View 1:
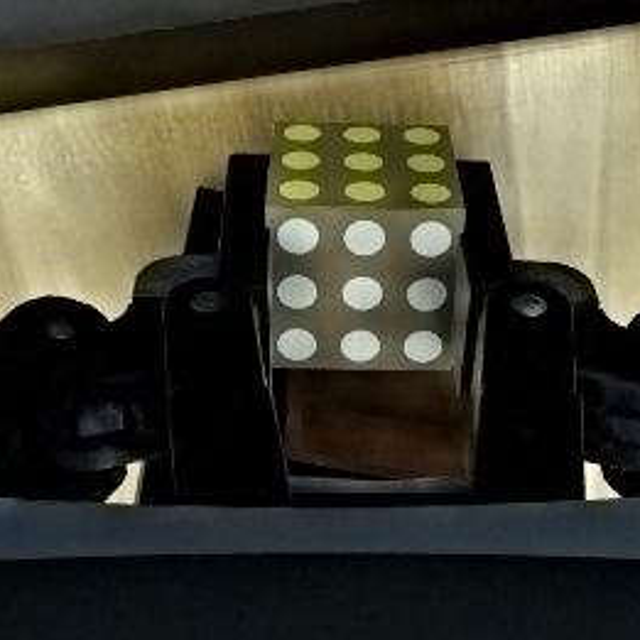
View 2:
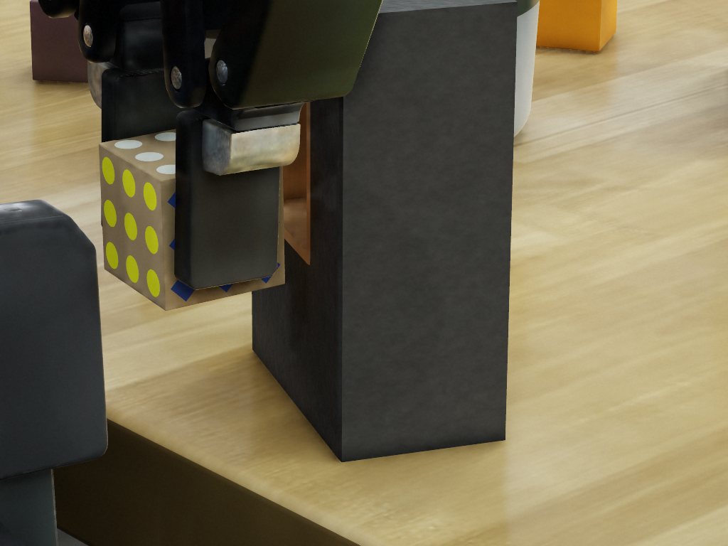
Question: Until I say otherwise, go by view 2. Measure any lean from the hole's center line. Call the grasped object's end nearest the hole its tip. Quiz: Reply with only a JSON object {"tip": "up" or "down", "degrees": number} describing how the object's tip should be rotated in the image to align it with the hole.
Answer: {"tip": "down", "degrees": 5}

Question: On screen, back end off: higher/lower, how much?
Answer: Lower, 5°

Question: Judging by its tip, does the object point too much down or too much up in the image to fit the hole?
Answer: up

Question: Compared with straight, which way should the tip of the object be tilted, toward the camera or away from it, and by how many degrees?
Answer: Toward the camera, 12°

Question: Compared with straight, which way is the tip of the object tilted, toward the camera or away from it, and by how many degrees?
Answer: Away from the camera, 12°

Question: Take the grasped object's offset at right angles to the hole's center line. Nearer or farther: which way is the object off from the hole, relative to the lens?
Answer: Nearer

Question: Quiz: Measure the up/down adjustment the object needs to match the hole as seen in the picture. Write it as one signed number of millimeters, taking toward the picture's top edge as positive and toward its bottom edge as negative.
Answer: +9.7 mm

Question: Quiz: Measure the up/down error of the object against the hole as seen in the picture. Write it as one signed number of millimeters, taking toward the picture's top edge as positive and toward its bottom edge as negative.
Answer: -9.7 mm
